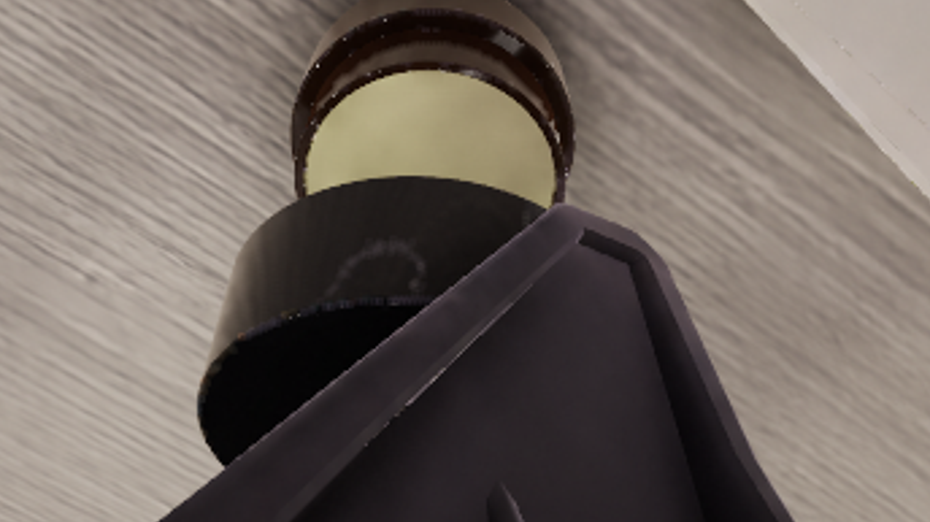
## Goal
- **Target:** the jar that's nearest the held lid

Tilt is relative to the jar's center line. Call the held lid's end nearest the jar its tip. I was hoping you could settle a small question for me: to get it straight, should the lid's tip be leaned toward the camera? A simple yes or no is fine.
No
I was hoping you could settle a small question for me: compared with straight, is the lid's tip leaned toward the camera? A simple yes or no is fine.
Yes
